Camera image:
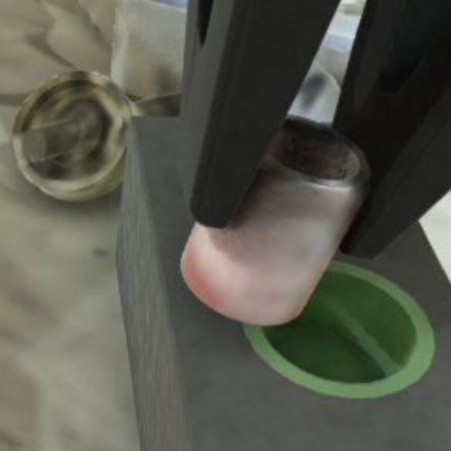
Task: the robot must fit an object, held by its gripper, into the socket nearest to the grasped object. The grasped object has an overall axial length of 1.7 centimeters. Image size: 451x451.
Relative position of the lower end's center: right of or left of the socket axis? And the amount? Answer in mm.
left, 11.2 mm
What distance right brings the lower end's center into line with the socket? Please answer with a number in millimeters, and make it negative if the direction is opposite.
11.2
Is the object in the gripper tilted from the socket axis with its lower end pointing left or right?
left
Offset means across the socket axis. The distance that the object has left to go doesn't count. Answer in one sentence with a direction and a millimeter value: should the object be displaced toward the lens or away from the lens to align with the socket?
It should be displaced 5.2 mm away from the lens.
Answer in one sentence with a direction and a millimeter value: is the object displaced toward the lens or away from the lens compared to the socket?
It is displaced 5.2 mm toward the lens.
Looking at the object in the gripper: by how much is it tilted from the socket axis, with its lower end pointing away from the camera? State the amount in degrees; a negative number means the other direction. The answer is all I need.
-7
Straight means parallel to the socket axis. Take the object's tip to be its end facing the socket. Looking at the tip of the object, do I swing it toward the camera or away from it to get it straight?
Away
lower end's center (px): (243, 280)
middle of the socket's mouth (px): (337, 323)
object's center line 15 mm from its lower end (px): (297, 162)
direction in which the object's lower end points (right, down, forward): [-0.29, 0.72, 0.63]
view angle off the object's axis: 55°
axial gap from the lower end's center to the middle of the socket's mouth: 6.7 mm
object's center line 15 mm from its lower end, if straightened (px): (273, 164)
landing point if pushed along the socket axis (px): (232, 323)
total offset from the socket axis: 12.4 mm
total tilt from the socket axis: 10°
